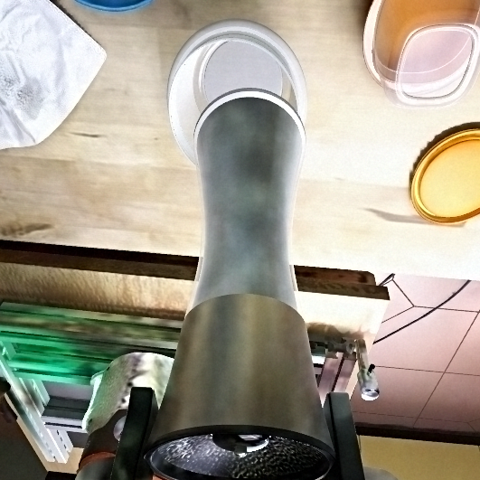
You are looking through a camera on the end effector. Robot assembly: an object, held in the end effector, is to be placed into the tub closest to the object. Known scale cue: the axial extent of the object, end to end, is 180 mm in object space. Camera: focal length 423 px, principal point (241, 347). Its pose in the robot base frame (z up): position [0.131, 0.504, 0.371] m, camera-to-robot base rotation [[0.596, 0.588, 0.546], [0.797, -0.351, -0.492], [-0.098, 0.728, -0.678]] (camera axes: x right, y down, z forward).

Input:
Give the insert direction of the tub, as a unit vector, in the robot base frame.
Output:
[0.00, 0.00, -1.00]
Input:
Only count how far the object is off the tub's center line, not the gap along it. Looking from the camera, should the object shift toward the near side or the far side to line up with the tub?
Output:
Far side
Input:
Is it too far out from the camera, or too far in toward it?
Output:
Too far in toward the camera, 7.6 mm.
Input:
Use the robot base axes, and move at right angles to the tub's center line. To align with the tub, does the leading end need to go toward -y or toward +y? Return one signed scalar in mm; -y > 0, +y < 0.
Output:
14.3
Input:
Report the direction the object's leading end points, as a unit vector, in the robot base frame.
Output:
[-0.18, 0.05, -0.98]
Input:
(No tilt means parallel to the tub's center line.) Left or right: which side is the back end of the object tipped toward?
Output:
Right
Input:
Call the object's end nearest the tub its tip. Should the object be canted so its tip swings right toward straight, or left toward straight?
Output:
Right
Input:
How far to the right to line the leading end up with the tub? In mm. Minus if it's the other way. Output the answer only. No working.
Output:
-13.6
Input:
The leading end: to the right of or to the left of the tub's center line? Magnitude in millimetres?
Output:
13.6 mm right
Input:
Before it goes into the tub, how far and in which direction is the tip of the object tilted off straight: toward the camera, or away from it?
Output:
8.5° toward the camera
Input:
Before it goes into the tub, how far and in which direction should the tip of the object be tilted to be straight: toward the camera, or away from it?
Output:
8.5° away from the camera
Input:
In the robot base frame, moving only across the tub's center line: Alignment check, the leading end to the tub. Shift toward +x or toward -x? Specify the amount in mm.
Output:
6.1 mm -x
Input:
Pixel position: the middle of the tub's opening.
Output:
(232, 118)
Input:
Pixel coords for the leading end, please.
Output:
(249, 146)
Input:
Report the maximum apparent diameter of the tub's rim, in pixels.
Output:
140
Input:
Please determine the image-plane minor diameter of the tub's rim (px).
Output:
126
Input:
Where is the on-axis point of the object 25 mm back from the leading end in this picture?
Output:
(248, 173)
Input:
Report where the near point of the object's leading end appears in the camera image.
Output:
(266, 89)
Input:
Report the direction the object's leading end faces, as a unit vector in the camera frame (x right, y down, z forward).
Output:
[0.03, -0.84, 0.55]
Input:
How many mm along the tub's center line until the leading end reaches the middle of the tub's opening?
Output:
51.9 mm
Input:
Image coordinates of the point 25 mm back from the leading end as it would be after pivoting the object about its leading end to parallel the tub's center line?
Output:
(245, 165)
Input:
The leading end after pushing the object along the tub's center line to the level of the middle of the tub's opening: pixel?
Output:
(256, 113)
